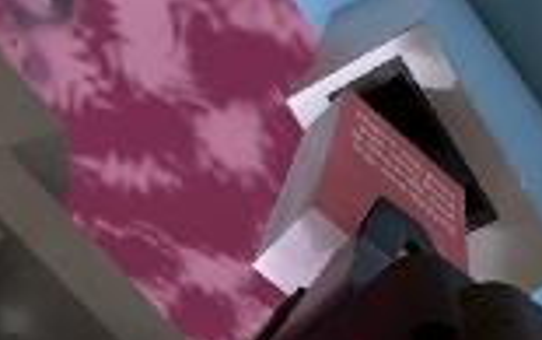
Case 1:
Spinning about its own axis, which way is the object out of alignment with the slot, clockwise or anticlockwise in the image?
It's out anticlockwise.

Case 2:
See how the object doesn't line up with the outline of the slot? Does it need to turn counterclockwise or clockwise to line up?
clockwise

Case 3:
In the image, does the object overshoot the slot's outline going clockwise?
No.

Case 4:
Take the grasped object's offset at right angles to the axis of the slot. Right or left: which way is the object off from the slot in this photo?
It's off to the left.

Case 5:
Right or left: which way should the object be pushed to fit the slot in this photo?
It should be pushed to the right.
